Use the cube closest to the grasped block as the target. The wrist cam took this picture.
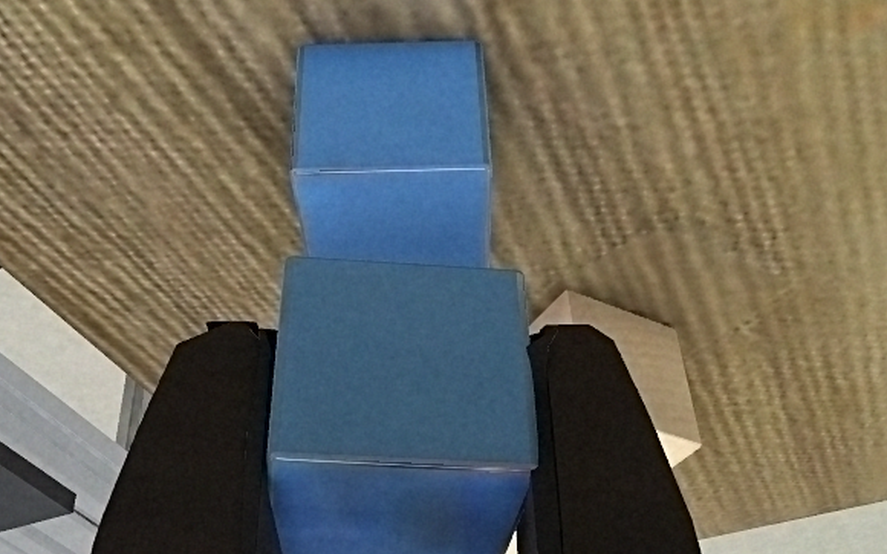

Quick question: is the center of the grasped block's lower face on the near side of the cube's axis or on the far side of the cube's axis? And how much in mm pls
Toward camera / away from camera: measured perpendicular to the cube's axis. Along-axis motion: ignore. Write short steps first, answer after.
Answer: Leading end at (395, 333), cube at (395, 239)
Gap along the axis ≈ 26.8 mm
Pushed straight on, it lands at (393, 187)
Its miss has a component of 51.9 px to the near side
Scale that way ≈ 4.58 px/mm
Offset = 51.9 / 4.58 = 11.3 mm
Answer: near side, 11.3 mm
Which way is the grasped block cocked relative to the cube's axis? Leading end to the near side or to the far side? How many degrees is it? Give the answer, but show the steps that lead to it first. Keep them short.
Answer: If it were straight, the grasped block would be seen about 53° from end-on
It's seen about 51° from end-on
Its back end leans 53 - 51 = 2° to the near side, so its leading end points to the far side
Answer: far side, 2 degrees
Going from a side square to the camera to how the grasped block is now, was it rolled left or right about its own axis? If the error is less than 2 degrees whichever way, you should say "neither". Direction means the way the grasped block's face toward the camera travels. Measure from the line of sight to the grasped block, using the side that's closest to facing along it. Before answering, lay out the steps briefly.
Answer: Across its leading end, its midline runs from (282, 326) to (505, 340)
Square to the camera, that would run from (282, 332) to (506, 334)
So it's rolled about 5° right
Answer: right
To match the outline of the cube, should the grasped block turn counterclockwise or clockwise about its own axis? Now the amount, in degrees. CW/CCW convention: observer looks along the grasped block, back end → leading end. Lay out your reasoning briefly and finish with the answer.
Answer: Across its leading end, its midline runs from (282, 326) to (505, 340)
Matched to the cube, that would run from (283, 335) to (507, 330)
So it's rolled about 8° clockwise
Answer: counterclockwise, 8 degrees
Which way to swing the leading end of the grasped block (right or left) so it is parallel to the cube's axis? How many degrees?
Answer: left, 1 degree
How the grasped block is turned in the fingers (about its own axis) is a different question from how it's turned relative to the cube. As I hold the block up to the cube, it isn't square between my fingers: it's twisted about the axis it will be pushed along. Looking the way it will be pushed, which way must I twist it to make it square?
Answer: Counterclockwise
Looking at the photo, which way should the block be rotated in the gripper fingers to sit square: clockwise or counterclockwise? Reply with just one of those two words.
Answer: counterclockwise
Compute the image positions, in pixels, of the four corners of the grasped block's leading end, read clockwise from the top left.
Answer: (283, 250), (525, 267), (488, 402), (280, 390)
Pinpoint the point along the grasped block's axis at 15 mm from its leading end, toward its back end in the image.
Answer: (394, 427)
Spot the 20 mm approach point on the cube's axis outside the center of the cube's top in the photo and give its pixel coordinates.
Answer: (396, 343)
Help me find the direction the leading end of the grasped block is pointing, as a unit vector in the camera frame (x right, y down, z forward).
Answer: [-0.01, -0.79, 0.61]
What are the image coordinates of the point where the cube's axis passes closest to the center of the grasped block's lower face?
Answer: (397, 382)
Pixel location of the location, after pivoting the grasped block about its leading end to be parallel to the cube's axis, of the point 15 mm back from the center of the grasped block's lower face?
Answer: (395, 428)
